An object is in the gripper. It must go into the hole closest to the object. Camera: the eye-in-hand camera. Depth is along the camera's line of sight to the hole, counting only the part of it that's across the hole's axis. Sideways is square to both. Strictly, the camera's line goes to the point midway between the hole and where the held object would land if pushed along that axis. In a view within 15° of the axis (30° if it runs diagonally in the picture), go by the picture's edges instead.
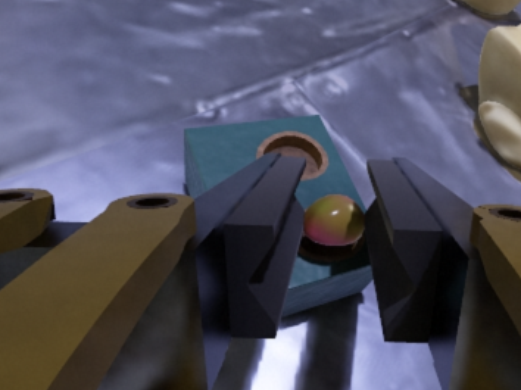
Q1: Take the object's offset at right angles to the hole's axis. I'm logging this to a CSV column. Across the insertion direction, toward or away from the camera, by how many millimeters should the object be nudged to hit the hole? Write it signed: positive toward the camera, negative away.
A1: -3
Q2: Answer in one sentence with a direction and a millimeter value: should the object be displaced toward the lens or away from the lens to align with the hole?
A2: It should be displaced 3 mm away from the lens.
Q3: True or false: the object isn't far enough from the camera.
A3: True
